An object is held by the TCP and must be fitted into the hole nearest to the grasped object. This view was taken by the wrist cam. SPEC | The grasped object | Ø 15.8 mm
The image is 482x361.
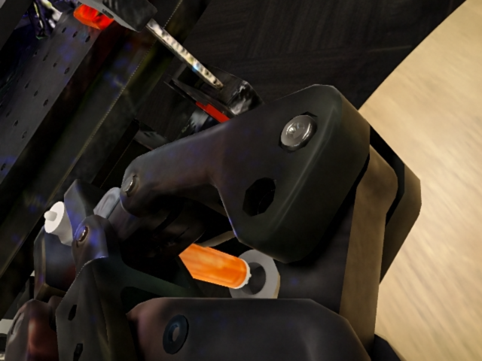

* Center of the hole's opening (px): [252, 278]
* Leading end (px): [242, 275]
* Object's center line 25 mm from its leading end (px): [213, 266]
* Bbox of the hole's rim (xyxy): [238, 262, 266, 294]
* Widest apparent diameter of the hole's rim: 33 px
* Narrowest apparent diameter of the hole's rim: 27 px
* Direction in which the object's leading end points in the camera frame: [0.58, 0.37, 0.73]
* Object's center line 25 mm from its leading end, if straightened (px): [215, 266]
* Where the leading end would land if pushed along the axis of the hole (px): [244, 275]
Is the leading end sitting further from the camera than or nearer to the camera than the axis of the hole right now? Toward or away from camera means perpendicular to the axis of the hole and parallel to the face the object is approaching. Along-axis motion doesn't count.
Further
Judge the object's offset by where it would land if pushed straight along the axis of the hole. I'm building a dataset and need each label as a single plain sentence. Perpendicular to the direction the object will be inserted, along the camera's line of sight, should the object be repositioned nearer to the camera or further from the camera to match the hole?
It should be repositioned nearer to the camera.
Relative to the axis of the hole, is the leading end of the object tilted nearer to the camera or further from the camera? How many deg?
2° nearer
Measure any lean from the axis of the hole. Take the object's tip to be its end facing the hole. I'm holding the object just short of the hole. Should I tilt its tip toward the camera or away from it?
Away from the camera.
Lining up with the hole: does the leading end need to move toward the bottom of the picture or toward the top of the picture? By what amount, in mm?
0.1 mm down
